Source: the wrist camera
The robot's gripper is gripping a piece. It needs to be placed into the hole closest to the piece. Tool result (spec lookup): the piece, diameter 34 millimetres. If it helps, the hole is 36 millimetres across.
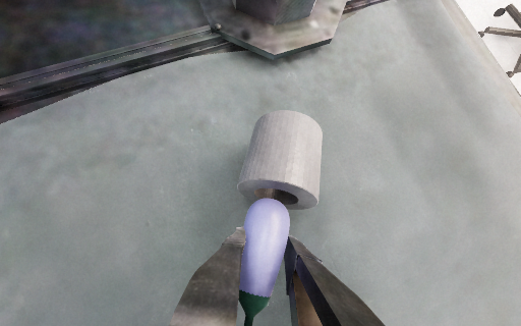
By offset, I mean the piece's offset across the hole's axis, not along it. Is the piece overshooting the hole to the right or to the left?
left
